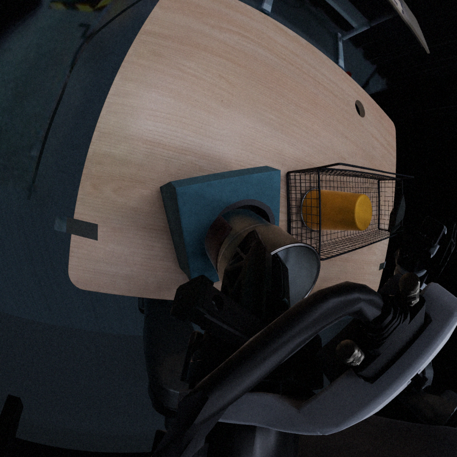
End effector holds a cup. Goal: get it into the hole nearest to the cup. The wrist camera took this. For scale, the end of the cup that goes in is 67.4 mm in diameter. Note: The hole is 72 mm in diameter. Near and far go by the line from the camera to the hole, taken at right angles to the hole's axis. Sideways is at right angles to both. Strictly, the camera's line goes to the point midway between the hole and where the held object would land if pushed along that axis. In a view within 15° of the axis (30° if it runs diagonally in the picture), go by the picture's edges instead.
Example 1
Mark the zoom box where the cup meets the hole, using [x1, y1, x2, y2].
[130, 140, 310, 320]
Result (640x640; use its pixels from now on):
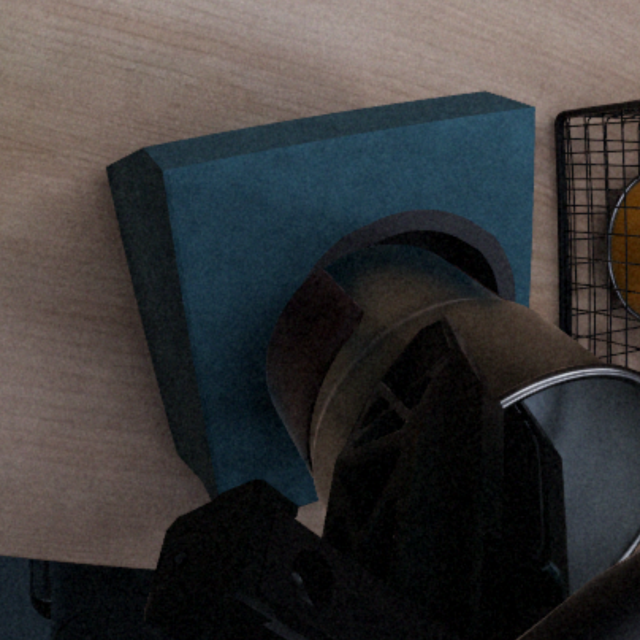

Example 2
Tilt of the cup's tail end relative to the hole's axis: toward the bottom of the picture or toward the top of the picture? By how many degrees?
down, 2 deg

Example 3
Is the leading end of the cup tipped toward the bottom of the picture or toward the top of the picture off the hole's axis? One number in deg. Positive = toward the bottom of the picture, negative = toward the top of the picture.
-2

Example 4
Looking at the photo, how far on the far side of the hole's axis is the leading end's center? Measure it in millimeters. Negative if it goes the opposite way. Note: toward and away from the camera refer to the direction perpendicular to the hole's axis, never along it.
-21.1

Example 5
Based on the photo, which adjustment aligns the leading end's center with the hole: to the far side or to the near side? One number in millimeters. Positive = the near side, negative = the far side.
-21.1
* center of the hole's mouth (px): [406, 334]
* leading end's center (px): [373, 346]
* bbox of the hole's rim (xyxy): [301, 230, 499, 431]
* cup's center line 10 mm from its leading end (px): [388, 363]
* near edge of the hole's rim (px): [337, 268]
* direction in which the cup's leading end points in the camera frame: [-0.39, -0.43, 0.82]
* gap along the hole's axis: 18.9 mm
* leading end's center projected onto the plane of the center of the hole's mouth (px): [346, 320]
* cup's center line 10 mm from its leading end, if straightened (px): [388, 362]
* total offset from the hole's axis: 23.2 mm
